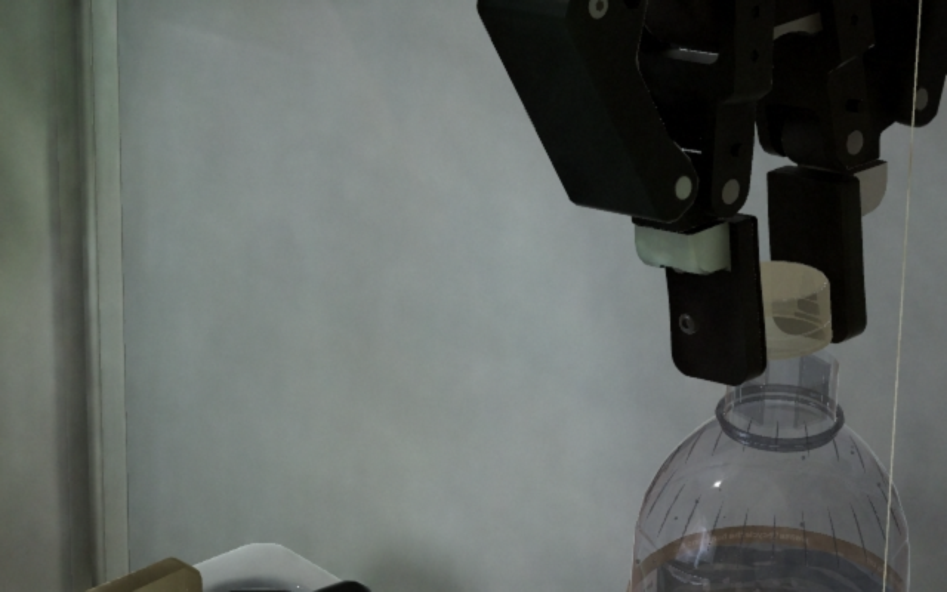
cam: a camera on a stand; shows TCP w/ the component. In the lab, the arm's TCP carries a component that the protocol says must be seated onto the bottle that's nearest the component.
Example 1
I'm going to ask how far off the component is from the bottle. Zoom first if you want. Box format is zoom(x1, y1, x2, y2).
zoom(690, 220, 940, 470)
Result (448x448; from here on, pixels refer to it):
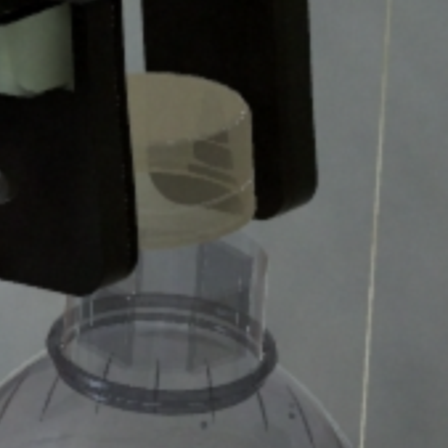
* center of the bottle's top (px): (167, 266)
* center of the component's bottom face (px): (142, 208)
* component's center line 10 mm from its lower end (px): (141, 132)
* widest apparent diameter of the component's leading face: 225 px
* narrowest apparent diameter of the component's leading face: 82 px
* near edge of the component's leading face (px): (139, 250)
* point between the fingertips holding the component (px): (146, 241)
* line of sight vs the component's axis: 69°
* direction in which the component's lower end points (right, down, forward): [0.04, 0.94, 0.35]
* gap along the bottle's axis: 7 mm
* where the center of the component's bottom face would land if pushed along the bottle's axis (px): (139, 256)
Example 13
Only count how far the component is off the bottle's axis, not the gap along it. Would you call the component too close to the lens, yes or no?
No
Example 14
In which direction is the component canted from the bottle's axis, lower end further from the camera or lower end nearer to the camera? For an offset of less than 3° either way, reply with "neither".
nearer
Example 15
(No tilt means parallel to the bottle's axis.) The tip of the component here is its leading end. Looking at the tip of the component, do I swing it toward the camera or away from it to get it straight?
Away
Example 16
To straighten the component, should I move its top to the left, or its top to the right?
Top to the right
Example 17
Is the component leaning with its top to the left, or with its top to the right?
Top to the left
